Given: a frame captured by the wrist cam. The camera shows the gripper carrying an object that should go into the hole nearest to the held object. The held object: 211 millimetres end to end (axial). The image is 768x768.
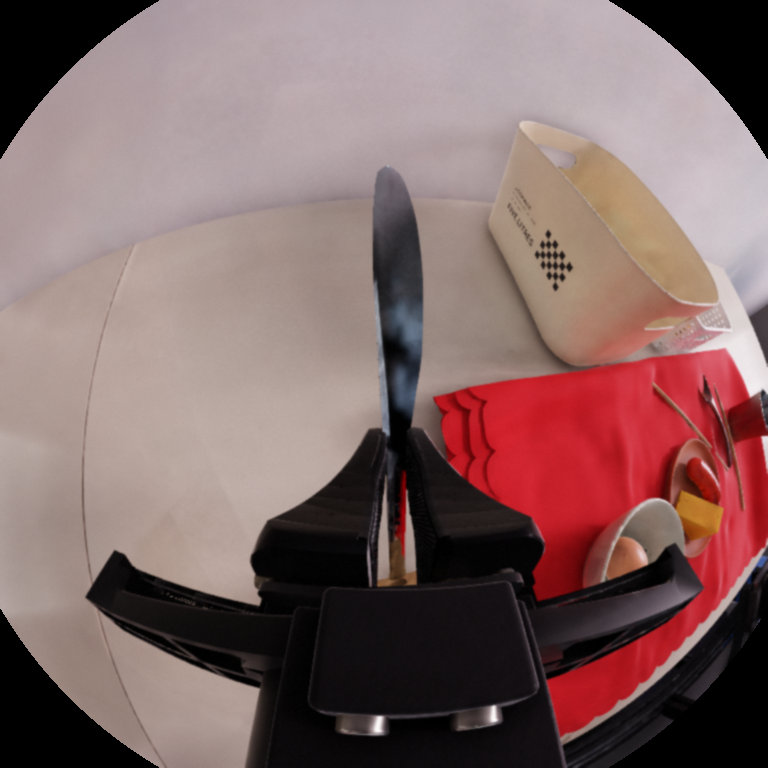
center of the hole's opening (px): (396, 583)
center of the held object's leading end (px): (397, 577)
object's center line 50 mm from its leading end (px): (397, 534)
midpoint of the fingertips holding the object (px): (395, 449)
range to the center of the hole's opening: 21.1 cm
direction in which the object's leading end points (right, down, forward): [0.03, 0.90, 0.44]
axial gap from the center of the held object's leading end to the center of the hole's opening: 0.39 cm
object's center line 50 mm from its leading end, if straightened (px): (395, 514)
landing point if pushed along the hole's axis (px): (397, 581)
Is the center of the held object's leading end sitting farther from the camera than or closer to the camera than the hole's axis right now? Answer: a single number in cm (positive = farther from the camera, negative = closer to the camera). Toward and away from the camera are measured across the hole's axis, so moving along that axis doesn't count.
0.16
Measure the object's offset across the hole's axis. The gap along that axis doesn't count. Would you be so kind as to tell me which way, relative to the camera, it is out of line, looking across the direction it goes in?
Away from the camera
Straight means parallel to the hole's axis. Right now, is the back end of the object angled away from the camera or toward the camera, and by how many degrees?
Toward the camera, 18.7 degrees
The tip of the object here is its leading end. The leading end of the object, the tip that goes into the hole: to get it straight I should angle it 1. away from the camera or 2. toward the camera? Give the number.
2
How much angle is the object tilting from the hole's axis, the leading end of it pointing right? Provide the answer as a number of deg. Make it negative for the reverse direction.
-0.4
